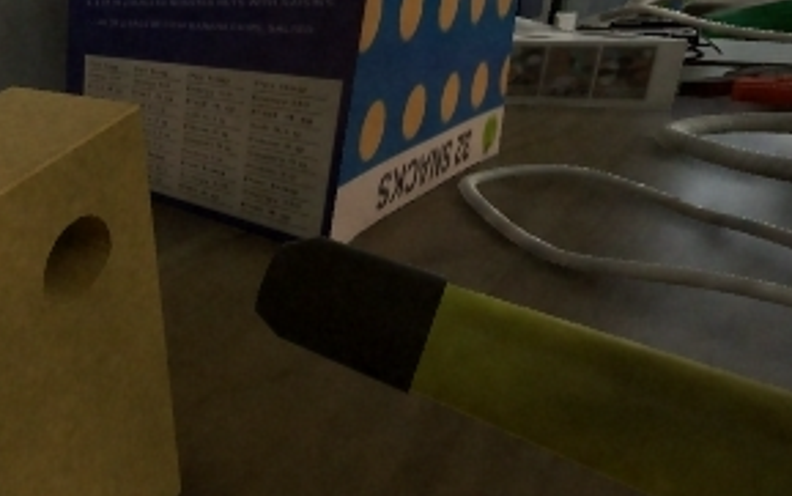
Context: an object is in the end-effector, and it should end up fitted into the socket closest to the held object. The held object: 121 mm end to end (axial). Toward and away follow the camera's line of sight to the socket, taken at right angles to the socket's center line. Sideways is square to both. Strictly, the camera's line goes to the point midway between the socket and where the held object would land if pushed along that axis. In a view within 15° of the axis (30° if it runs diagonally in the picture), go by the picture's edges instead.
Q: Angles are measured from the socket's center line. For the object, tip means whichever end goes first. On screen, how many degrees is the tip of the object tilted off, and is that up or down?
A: 3.7°, up
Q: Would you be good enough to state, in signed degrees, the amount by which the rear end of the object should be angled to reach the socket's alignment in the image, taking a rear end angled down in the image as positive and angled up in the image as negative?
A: -3.7°
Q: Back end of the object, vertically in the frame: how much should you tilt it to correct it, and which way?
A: 3.7°, up
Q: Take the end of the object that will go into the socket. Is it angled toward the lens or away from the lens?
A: Toward the lens
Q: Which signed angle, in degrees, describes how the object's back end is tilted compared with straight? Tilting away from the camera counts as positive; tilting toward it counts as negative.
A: +6.8°
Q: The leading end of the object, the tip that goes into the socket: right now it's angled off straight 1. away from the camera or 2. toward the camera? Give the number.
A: 2
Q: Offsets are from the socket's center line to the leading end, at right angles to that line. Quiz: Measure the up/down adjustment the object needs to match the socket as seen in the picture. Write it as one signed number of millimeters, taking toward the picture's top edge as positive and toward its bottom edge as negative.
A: -7.2 mm
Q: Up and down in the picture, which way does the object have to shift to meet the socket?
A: Down
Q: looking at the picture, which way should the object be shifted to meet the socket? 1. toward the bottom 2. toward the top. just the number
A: 1
